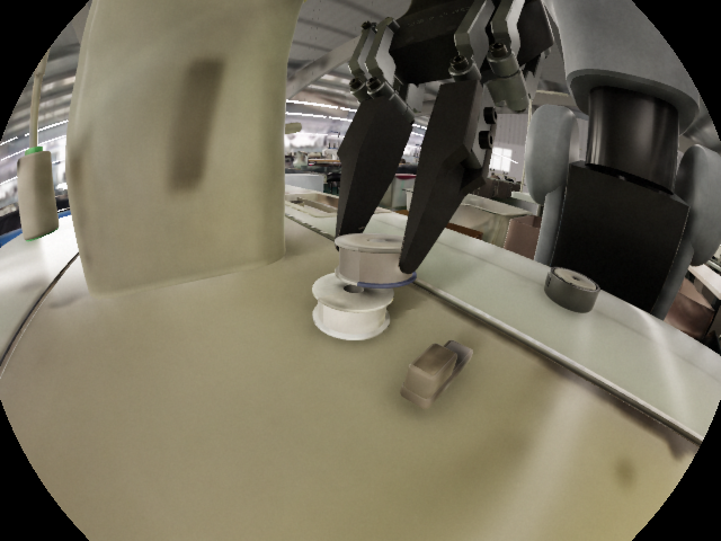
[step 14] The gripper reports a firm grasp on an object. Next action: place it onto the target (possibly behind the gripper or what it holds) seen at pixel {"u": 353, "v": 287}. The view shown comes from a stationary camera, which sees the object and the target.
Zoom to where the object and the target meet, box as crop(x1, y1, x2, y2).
crop(270, 210, 490, 430)
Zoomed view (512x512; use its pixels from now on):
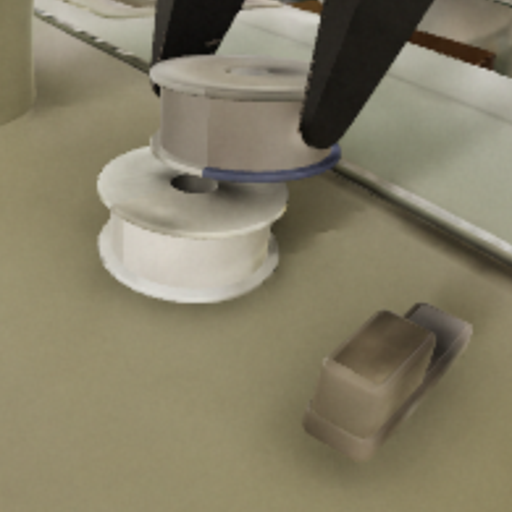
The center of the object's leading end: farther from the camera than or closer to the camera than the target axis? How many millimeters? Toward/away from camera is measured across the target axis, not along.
3 mm farther
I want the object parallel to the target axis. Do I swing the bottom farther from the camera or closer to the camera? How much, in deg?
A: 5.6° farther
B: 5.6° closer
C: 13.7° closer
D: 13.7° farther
A
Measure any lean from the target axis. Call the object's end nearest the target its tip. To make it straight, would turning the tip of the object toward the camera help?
No
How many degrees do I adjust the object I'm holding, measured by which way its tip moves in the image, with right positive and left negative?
-3.1°
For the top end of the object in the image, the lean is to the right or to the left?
left
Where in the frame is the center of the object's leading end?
(245, 148)
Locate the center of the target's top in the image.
(194, 181)
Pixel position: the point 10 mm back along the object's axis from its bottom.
(249, 76)
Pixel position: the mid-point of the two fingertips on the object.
(234, 125)
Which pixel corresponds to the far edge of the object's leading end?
(245, 123)
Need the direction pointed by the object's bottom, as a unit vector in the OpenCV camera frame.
[-0.03, 0.95, 0.30]
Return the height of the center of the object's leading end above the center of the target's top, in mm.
4
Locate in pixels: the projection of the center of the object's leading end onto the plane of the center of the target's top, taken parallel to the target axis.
(242, 177)
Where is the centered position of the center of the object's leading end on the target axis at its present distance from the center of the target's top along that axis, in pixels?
(196, 152)
